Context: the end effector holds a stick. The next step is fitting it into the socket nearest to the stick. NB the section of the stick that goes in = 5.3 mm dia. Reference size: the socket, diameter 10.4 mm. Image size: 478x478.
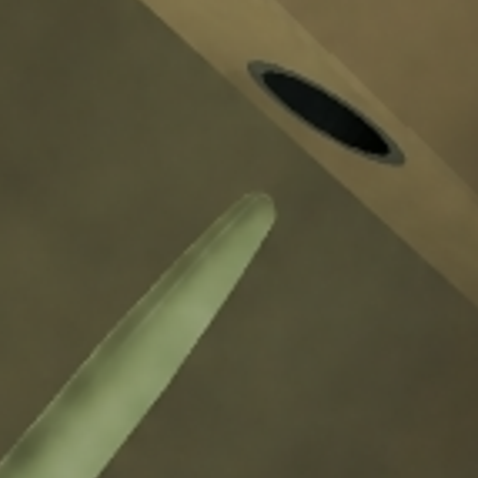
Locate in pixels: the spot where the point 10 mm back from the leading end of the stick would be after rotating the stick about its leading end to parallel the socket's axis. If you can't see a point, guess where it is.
(188, 322)
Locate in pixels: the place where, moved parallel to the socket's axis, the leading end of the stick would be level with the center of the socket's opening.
(326, 104)
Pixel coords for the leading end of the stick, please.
(265, 200)
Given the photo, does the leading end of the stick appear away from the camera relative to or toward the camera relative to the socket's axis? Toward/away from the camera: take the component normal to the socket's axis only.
Toward
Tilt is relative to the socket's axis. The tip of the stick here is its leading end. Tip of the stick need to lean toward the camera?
Yes
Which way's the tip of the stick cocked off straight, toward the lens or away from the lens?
Away
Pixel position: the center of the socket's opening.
(325, 113)
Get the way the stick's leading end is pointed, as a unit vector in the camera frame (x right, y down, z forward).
[0.55, -0.66, 0.51]
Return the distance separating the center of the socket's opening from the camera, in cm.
21.0 cm
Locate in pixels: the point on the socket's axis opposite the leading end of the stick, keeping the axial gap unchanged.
(265, 208)
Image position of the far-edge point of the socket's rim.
(316, 127)
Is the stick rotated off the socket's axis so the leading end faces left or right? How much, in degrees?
5.9° right
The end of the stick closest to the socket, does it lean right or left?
It leans right.
